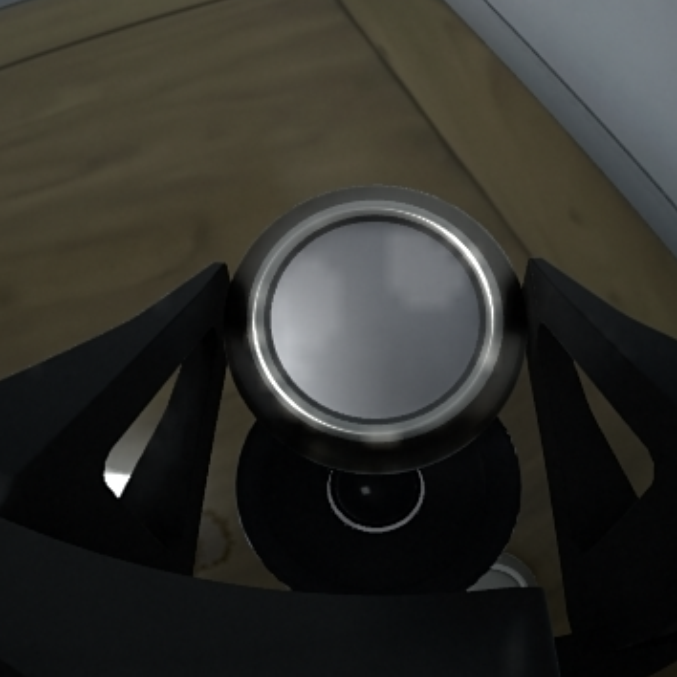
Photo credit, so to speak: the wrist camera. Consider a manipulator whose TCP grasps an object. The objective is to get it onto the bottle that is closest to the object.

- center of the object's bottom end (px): (375, 327)
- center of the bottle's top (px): (381, 487)
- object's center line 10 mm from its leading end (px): (375, 318)
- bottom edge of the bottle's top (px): (380, 619)
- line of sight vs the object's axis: 11 deg

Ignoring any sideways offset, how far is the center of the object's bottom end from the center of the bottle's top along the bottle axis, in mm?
Hard to tell from nearly end-on: about 0 to 8 mm. A look from the side would help.
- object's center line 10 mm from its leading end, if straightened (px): (378, 313)
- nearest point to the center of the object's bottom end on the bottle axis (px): (383, 487)
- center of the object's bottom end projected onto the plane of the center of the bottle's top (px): (373, 335)

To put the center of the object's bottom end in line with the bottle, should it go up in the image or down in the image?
down

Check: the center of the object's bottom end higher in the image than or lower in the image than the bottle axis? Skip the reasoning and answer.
higher

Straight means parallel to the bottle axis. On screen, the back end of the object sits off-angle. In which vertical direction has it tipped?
Down

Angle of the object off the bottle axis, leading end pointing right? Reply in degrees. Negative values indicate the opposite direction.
4

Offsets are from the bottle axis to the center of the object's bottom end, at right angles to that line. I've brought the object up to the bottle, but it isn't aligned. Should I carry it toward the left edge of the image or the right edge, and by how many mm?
The right edge, 2 mm

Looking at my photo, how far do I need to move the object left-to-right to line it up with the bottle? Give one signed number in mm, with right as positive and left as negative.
+2 mm
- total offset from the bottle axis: 35 mm
